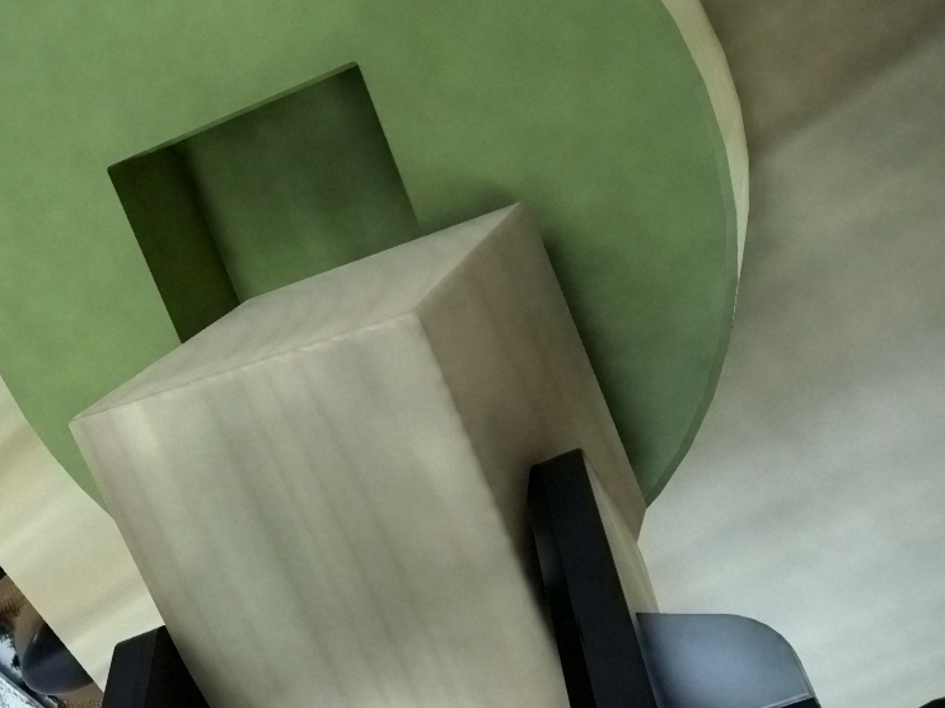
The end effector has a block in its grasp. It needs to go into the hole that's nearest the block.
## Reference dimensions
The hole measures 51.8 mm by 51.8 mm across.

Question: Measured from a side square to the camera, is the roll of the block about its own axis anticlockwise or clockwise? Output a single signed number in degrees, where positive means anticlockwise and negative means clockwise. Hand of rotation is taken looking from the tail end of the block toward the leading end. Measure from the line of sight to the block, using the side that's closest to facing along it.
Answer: -33
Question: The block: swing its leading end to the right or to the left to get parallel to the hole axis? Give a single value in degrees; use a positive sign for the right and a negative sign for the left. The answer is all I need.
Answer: -1
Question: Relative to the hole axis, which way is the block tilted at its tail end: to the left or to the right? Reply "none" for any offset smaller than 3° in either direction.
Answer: none
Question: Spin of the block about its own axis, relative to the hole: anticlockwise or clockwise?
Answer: Anticlockwise
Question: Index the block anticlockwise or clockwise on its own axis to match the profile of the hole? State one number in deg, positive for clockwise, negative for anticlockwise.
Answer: 2
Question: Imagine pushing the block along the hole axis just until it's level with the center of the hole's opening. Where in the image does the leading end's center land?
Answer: [446, 385]
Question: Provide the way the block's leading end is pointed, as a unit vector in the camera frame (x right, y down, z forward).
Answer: [0.41, -0.33, 0.85]
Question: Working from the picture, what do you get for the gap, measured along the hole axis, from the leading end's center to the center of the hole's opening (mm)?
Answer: 5.5 mm
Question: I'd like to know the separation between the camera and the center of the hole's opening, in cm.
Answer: 17.6 cm
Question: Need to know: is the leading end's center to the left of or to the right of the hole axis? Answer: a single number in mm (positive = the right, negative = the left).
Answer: 30.2
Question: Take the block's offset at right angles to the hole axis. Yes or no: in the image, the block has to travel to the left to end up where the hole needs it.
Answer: Yes
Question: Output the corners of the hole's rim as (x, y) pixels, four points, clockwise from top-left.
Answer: [105, 167], [356, 59], [471, 365], [217, 427]
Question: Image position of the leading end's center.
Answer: [437, 398]
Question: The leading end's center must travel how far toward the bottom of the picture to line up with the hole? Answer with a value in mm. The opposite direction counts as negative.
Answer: -17.5
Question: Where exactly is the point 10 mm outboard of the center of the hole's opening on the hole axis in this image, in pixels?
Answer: [254, 278]
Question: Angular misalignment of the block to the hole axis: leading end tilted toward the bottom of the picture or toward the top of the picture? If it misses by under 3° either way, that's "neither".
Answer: neither
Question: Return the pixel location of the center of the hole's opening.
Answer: [280, 261]
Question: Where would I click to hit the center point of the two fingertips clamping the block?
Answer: [371, 574]
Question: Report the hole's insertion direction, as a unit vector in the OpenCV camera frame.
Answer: [0.41, -0.33, 0.85]
